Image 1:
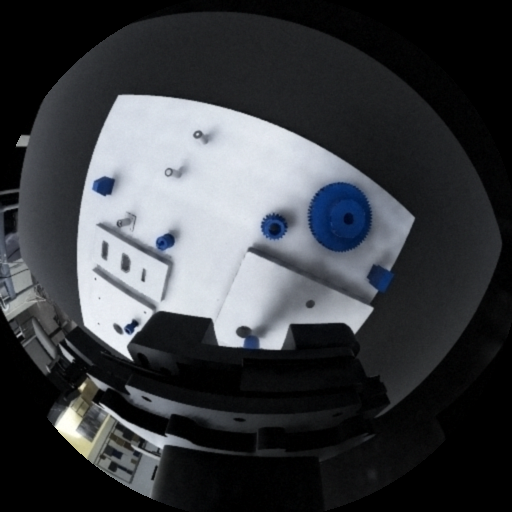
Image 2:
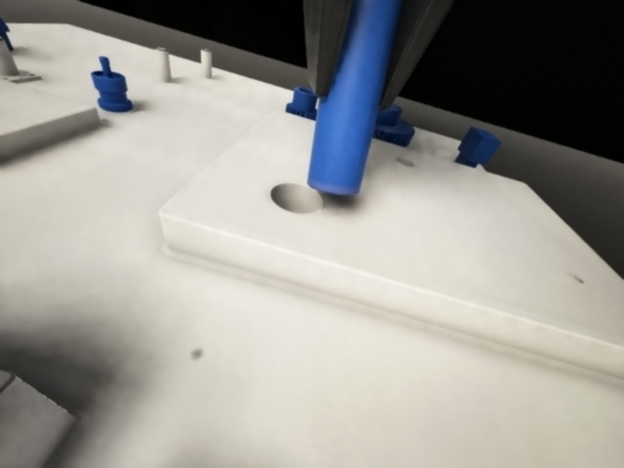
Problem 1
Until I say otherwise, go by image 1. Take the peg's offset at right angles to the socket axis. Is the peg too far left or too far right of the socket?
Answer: right
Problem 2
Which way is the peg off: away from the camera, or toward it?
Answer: away
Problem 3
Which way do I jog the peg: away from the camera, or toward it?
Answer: toward
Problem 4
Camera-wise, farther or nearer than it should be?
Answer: Farther
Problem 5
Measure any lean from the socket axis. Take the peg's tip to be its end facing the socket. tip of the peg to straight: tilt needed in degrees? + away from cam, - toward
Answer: -20°
